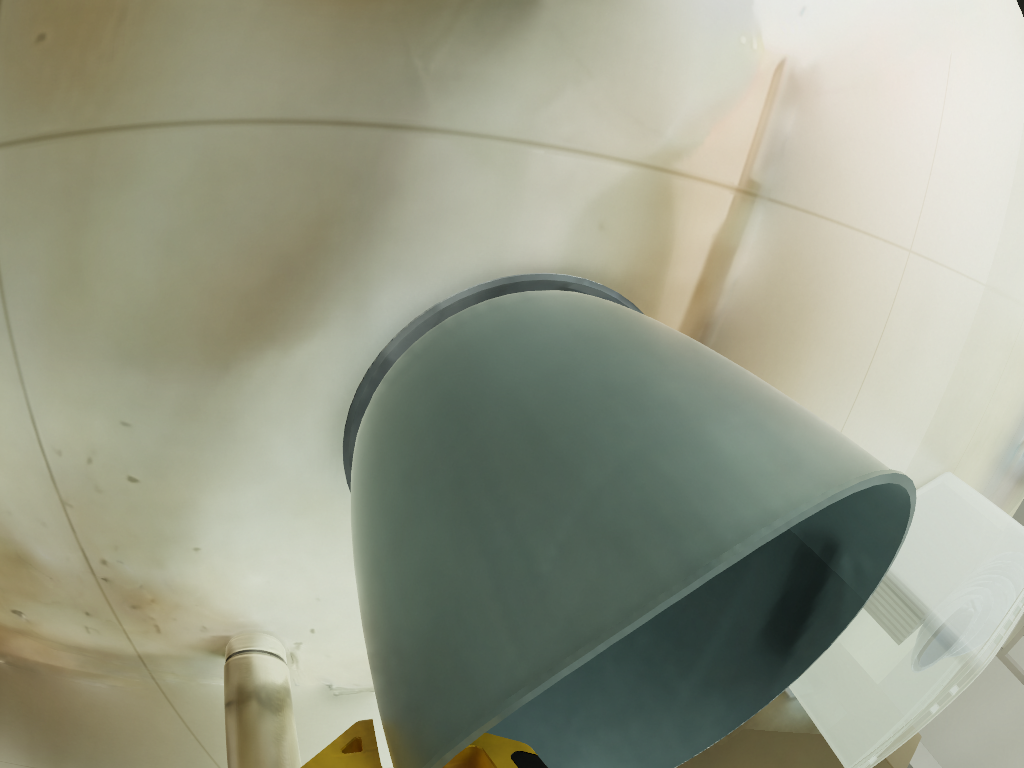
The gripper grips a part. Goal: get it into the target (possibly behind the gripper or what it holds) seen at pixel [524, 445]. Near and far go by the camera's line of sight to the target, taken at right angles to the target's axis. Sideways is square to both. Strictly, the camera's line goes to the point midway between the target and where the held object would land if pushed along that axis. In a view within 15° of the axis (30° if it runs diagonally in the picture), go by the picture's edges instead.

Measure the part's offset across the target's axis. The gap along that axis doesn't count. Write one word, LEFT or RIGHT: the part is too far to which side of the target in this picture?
LEFT
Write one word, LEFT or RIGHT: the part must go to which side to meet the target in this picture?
RIGHT
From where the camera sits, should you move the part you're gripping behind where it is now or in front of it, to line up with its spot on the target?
Behind
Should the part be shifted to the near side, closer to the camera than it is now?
No
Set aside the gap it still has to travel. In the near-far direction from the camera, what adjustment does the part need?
Move it farther from the camera.
